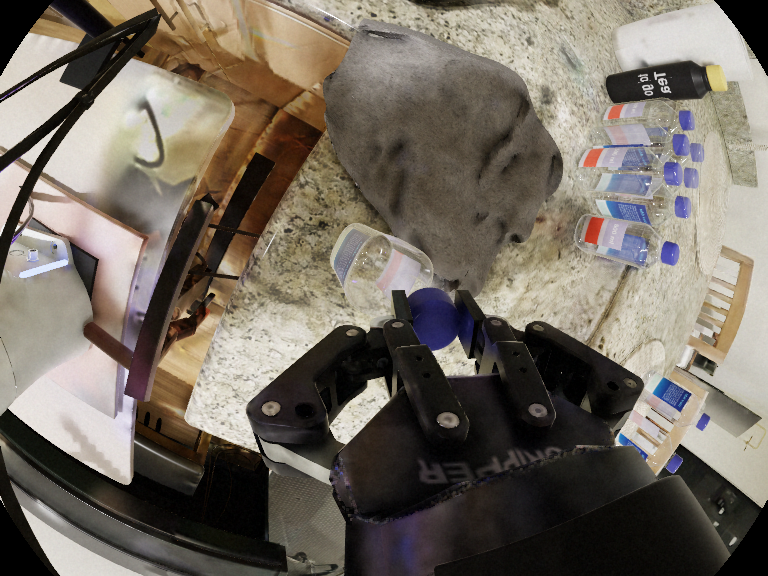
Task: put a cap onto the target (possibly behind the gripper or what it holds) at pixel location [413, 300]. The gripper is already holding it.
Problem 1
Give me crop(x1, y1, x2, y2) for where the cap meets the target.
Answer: crop(350, 260, 460, 370)
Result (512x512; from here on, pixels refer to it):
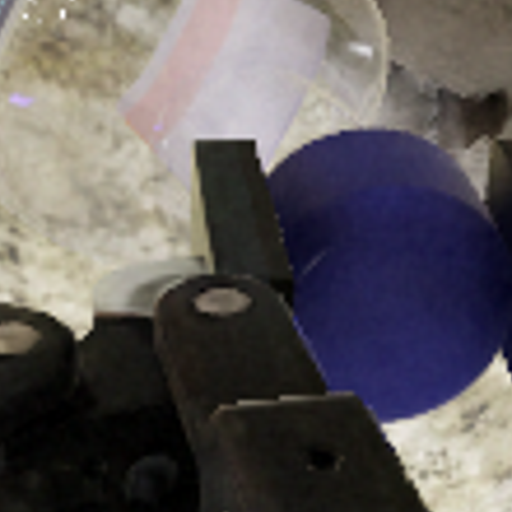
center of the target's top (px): (294, 190)
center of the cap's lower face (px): (361, 243)
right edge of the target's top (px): (384, 181)
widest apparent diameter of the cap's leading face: 253 px
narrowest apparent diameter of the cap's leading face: 220 px
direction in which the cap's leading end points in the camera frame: [-0.05, -0.38, 0.92]
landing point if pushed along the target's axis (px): (320, 207)
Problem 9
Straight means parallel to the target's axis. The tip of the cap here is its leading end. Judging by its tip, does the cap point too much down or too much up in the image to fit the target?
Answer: up
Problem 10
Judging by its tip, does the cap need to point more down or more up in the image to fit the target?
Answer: down
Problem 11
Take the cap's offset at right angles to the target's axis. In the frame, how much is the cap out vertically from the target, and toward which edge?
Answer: 2.6 mm, toward the bottom edge
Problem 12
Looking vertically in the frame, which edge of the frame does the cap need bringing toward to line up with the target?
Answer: The top edge
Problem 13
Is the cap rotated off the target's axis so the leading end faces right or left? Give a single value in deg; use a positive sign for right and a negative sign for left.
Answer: +12
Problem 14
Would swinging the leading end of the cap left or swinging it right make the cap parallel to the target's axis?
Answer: left
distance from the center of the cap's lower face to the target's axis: 4.5 mm
